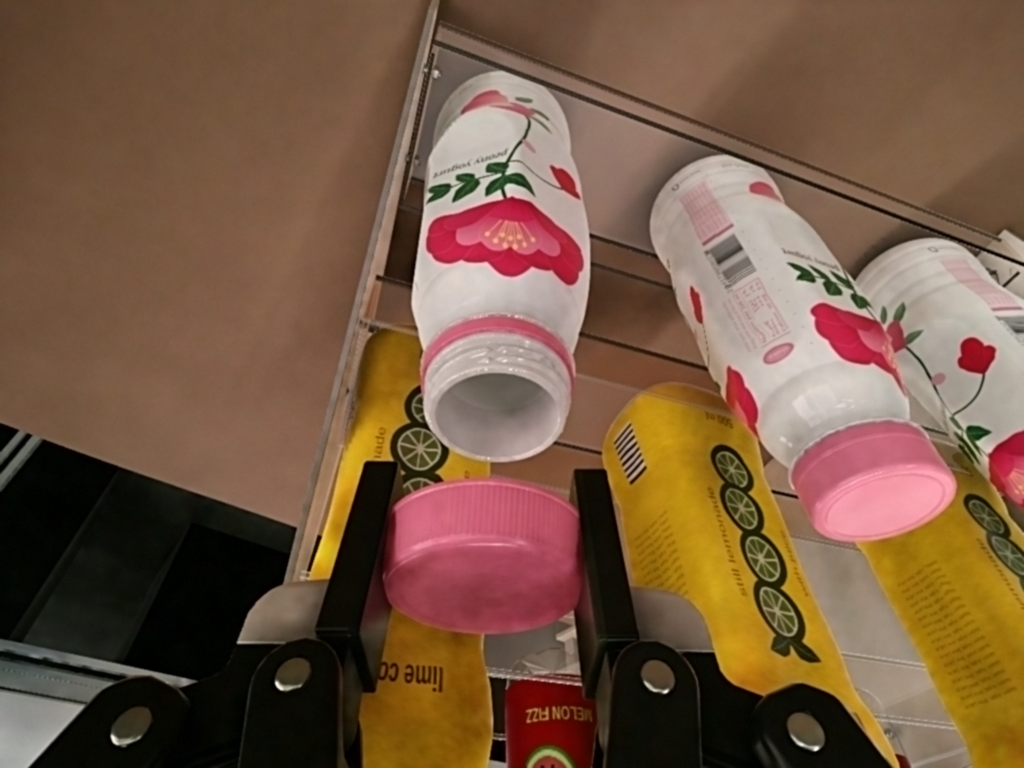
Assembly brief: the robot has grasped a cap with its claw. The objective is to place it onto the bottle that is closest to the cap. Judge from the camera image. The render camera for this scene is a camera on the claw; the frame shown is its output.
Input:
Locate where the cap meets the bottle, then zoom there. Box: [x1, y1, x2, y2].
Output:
[270, 240, 680, 650]
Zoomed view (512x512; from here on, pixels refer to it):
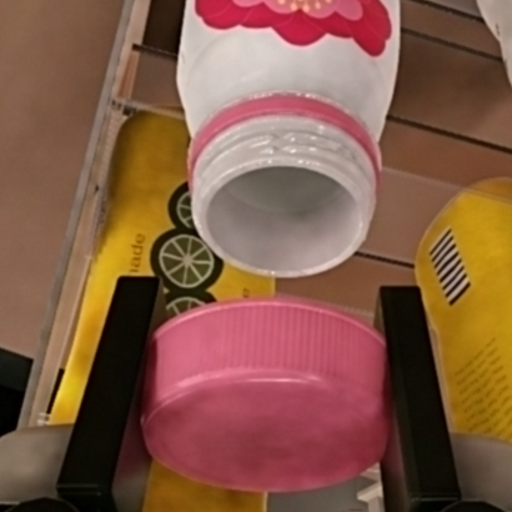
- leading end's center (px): (269, 371)
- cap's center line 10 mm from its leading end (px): (267, 430)
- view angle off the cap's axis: 60°
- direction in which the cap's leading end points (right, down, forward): [0.00, -0.70, 0.72]
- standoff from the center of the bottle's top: 33.8 mm
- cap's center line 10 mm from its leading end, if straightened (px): (267, 430)
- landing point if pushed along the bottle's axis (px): (274, 221)

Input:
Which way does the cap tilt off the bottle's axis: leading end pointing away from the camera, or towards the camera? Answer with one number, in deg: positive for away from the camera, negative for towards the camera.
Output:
-1

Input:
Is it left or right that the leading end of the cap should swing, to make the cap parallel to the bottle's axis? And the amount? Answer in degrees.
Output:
0°

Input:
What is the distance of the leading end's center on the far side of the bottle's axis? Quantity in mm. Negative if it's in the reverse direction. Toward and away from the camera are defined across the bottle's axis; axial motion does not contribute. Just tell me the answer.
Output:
-0.6
